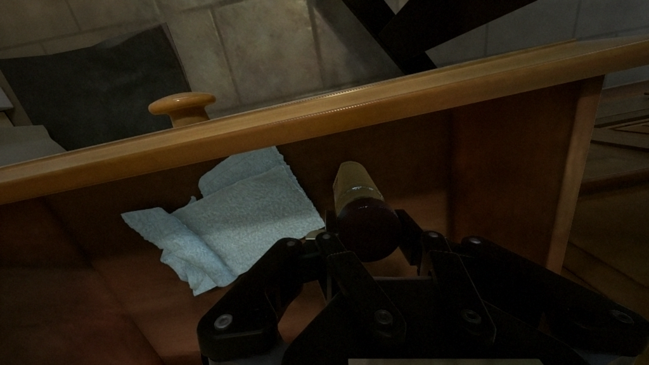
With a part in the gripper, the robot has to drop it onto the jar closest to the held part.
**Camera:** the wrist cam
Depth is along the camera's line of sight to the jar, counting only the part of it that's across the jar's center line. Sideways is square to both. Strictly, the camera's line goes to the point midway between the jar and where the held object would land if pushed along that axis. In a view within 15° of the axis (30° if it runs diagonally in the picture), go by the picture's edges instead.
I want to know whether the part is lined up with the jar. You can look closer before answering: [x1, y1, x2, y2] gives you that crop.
[290, 150, 420, 280]
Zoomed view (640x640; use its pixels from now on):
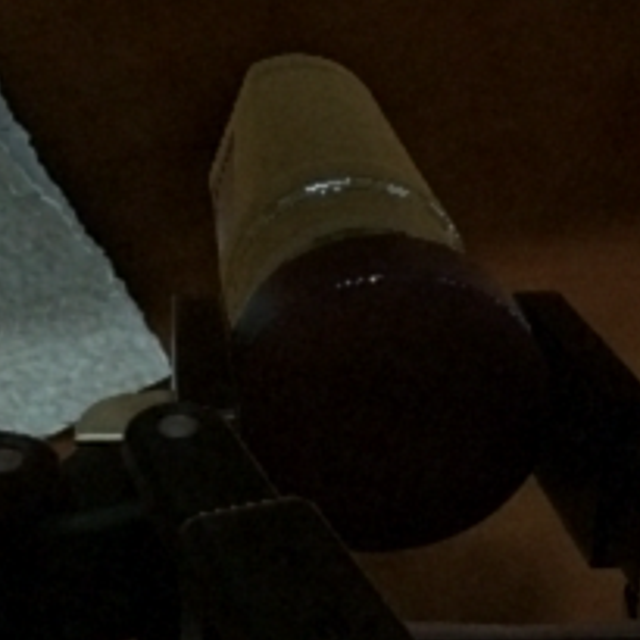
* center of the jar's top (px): (359, 323)
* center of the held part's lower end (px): (372, 373)
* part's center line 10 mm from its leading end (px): (386, 413)
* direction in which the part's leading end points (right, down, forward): [-0.01, -0.37, 0.93]
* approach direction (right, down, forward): [-0.02, -0.36, 0.93]
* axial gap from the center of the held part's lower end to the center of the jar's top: 0.0208 m
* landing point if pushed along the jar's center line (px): (347, 303)
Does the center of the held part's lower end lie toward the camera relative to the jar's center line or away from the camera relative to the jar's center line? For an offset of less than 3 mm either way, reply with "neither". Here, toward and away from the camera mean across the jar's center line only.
toward
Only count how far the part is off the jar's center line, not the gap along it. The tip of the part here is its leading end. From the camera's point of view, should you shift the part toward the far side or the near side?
The far side
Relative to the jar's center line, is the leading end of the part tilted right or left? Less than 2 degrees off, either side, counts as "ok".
ok
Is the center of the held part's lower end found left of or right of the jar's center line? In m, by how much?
left, 0.0007 m
